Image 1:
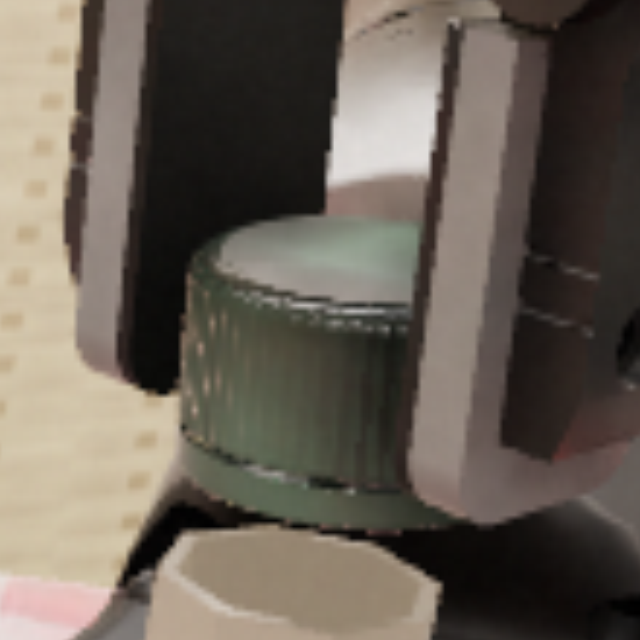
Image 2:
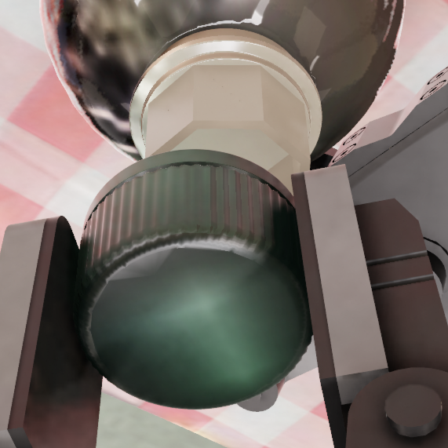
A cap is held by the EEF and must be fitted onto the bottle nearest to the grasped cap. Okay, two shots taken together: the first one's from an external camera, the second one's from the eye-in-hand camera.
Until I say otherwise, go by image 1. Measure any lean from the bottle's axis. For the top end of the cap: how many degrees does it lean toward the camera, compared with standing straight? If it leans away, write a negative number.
+3°
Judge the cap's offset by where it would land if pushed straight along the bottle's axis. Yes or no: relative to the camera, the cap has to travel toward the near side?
No
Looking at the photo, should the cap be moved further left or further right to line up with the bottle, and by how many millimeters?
Further left, 2.9 mm
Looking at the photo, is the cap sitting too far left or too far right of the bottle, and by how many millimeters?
Too far right, 2.9 mm
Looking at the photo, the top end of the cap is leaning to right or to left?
left
